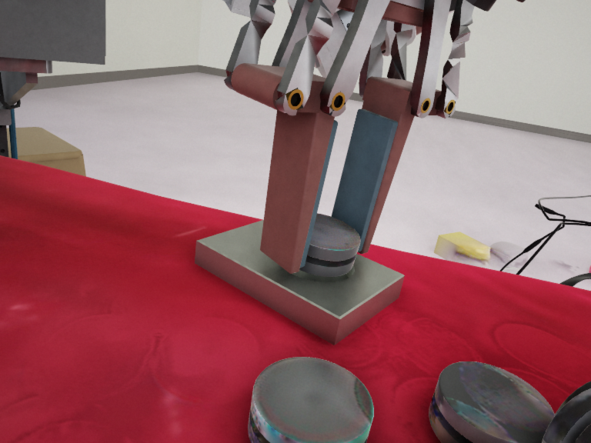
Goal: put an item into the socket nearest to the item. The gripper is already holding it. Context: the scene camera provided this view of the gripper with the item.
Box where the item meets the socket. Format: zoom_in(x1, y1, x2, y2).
zoom_in(230, 160, 380, 310)
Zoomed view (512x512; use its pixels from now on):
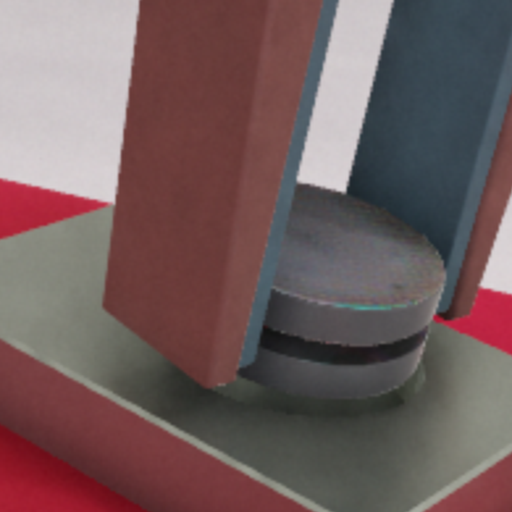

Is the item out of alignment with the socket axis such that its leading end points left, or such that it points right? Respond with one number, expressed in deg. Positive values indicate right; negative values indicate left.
-5

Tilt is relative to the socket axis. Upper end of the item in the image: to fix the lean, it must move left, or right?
left

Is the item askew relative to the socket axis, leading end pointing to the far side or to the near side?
far side

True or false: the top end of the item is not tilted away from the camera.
True

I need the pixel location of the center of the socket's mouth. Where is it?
(292, 349)

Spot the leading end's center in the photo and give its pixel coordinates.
(292, 326)

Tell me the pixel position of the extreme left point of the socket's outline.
(161, 324)

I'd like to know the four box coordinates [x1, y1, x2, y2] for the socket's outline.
[160, 290, 424, 417]

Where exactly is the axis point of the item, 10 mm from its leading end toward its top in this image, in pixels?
(311, 258)

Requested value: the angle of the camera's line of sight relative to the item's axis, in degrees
61°

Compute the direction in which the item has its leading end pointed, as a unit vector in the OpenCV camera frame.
[-0.22, 0.88, 0.43]

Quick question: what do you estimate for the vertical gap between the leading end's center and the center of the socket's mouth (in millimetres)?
2.9 mm

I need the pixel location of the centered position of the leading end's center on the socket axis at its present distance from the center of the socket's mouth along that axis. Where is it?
(296, 328)

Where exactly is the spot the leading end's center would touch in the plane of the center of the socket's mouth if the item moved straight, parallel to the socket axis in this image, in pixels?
(289, 346)
